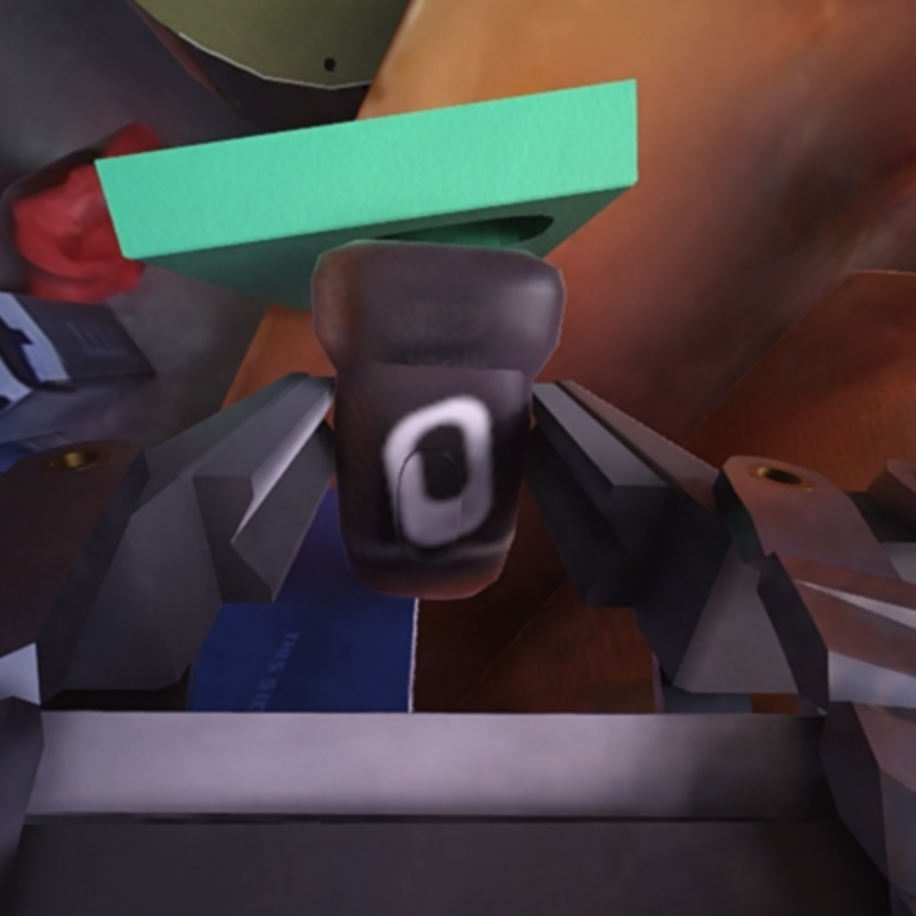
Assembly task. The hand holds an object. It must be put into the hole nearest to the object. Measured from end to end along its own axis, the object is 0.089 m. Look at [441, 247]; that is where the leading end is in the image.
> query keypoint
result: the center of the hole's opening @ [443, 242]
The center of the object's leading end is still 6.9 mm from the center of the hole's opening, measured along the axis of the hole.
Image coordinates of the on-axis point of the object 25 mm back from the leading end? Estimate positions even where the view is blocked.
[435, 364]
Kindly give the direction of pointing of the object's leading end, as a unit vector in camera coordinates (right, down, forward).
[0.06, -0.93, -0.37]
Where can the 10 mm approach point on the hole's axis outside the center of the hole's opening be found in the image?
[448, 281]
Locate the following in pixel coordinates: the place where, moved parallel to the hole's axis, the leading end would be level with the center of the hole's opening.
[437, 212]
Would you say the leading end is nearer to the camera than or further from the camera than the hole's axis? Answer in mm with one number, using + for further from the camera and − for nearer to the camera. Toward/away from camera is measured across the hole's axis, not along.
-25
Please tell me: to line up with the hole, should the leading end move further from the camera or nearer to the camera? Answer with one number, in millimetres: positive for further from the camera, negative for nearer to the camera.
25
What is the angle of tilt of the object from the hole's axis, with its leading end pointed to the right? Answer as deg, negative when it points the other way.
11
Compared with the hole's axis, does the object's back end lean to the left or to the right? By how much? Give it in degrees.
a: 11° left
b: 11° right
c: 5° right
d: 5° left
a
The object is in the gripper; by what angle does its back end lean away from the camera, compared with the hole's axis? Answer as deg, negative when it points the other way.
7
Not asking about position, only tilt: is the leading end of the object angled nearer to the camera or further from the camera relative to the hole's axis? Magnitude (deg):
7° nearer
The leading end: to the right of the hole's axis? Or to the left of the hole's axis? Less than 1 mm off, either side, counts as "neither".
neither
